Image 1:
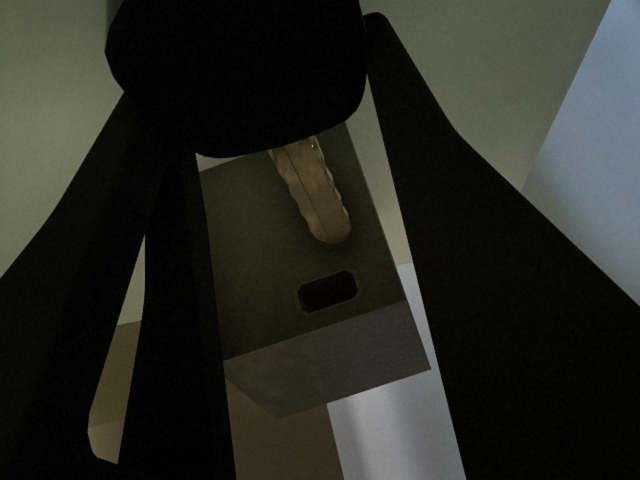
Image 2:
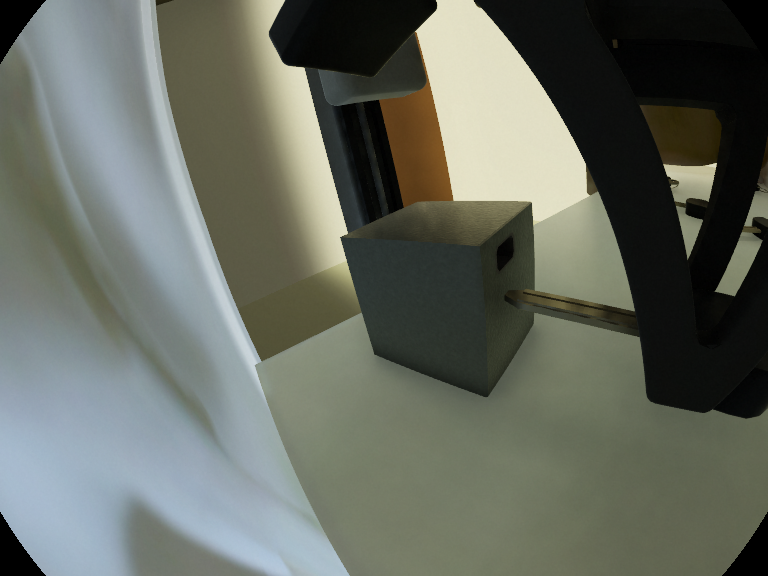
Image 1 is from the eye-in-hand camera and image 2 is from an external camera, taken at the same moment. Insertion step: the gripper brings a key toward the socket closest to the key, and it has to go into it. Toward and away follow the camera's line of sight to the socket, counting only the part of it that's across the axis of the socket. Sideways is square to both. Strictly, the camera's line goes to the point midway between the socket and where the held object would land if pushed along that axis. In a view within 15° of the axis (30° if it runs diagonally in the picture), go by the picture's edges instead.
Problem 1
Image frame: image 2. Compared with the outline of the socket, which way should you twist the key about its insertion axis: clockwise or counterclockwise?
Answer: Twist it counterclockwise.

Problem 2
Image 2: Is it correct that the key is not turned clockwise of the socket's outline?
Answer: No

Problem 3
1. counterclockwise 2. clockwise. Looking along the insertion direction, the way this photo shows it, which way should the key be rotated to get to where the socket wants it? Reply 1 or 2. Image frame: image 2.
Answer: 1

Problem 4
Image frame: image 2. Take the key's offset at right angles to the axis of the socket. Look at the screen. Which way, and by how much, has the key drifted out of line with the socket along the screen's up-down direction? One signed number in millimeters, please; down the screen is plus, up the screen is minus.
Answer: +11 mm

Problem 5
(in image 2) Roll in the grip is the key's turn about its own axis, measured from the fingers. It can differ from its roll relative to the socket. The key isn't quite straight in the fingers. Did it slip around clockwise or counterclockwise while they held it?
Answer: It slipped around counterclockwise, 4.4 degrees.

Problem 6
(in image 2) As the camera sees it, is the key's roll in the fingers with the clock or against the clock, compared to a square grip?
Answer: against the clock

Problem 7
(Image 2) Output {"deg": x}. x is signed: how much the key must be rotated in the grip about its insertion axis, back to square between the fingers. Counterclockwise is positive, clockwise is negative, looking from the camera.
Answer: {"deg": -4.4}

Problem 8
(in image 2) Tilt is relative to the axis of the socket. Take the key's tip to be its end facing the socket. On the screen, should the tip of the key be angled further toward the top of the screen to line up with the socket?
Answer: No
